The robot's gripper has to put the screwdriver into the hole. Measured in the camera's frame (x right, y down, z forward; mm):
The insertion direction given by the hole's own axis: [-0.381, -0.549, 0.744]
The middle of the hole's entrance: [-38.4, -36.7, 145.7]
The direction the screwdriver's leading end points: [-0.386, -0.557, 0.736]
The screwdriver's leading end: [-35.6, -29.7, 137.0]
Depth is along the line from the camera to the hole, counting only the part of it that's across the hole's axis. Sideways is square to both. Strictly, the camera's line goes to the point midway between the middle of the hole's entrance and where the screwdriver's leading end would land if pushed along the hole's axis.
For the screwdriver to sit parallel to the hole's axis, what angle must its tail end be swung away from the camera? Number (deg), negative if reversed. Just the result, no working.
-1
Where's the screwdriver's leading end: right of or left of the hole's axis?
left
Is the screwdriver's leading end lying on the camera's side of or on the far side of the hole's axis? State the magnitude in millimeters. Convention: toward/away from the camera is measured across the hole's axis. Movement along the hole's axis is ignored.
0.0 mm
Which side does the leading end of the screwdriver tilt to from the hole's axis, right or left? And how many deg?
0 degrees
